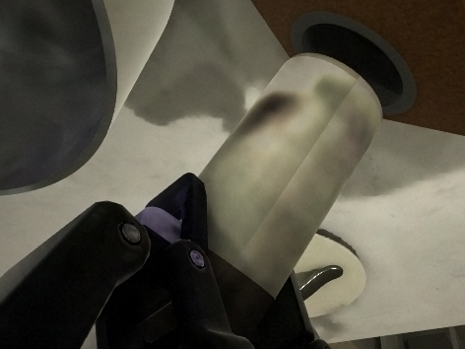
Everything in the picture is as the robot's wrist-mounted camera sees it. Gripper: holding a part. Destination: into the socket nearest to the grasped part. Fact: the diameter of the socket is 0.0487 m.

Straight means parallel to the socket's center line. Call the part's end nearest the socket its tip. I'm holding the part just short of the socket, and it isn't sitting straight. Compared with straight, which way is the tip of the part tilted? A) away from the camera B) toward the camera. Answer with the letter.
A
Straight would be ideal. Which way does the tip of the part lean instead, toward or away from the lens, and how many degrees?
Away from the lens, 6°
